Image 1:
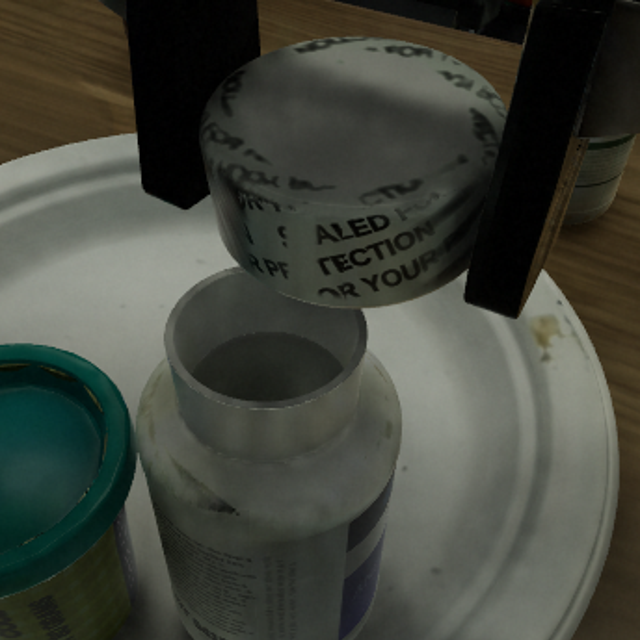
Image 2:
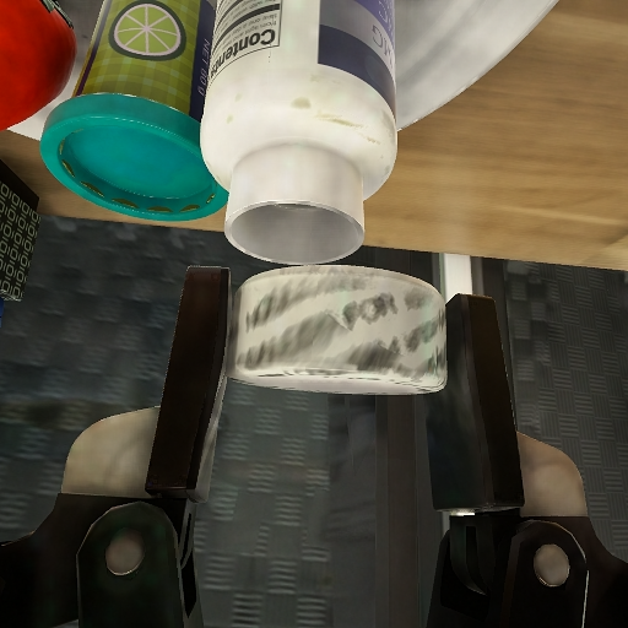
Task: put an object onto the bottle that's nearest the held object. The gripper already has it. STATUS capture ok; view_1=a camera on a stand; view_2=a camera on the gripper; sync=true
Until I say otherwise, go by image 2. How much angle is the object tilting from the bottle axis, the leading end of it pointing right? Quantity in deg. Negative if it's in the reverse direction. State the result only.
+2
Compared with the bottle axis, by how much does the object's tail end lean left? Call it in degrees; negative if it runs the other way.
+2
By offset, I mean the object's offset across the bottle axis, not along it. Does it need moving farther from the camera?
Yes.
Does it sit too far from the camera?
No.
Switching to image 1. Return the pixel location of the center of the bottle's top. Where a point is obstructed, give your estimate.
[266, 328]
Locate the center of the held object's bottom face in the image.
[353, 215]
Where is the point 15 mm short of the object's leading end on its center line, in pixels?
[354, 126]
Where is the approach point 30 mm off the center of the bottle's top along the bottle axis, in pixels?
[260, 164]
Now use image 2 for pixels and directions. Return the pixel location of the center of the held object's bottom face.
[339, 296]
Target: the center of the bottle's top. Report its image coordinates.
[294, 237]
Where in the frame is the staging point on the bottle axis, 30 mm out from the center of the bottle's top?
[287, 370]
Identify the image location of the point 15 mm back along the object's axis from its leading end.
[335, 375]
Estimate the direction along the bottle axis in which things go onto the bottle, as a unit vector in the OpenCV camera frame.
[0.03, -0.96, 0.29]
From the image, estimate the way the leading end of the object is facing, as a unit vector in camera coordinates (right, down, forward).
[0.06, -0.97, 0.24]
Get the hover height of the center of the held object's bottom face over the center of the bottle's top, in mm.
17.1 mm
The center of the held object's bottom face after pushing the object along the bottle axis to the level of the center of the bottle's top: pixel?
[341, 216]
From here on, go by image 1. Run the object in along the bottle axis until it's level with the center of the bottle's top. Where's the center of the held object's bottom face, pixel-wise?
[347, 301]
